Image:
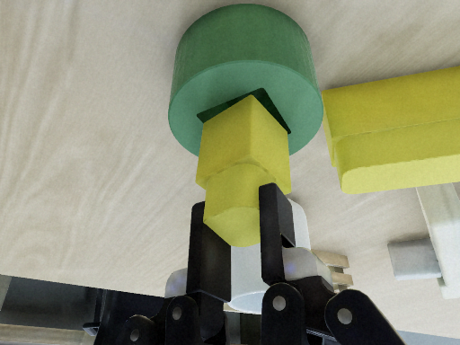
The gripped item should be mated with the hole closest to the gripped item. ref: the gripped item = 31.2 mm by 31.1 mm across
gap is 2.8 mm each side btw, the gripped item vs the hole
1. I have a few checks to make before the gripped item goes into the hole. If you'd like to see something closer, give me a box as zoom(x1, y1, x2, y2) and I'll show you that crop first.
zoom(130, 80, 360, 310)
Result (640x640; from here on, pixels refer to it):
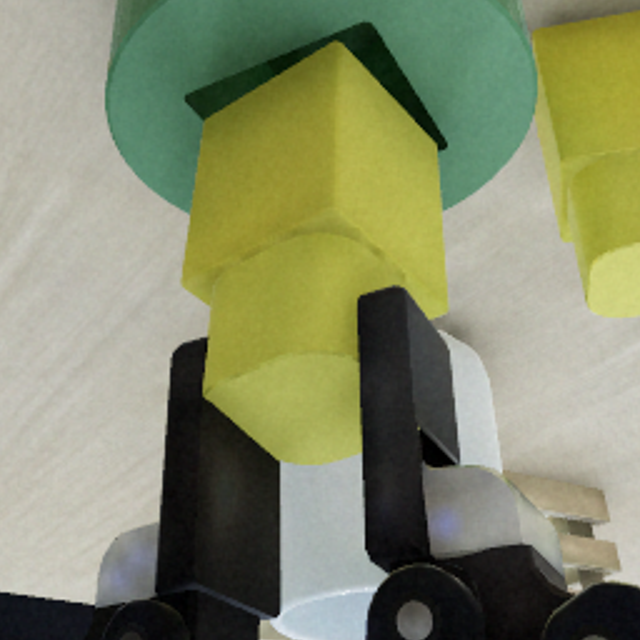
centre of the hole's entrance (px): (320, 122)
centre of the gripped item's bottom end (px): (320, 133)
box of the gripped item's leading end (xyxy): [201, 37, 439, 213]
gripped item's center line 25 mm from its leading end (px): (317, 237)
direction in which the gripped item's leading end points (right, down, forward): [0.05, -0.77, 0.63]
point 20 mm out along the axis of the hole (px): (323, 210)
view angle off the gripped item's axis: 43 degrees
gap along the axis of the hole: 2 mm
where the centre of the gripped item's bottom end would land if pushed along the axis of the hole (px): (320, 125)
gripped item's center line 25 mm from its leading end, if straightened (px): (325, 246)
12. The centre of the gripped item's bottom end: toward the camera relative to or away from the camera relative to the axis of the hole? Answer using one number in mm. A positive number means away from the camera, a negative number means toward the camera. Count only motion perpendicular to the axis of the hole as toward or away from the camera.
1
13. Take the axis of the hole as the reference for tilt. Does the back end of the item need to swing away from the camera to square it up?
Yes
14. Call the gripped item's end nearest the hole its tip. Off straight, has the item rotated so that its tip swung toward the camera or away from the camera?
Away from the camera
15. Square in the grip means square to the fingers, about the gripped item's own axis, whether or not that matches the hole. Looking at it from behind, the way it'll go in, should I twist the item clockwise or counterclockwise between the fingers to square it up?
clockwise
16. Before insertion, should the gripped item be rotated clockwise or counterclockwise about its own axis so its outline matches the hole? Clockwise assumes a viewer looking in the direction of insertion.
clockwise
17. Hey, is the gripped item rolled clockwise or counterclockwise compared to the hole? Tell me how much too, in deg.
11 degrees counterclockwise
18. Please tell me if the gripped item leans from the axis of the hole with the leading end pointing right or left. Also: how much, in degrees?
3 degrees right
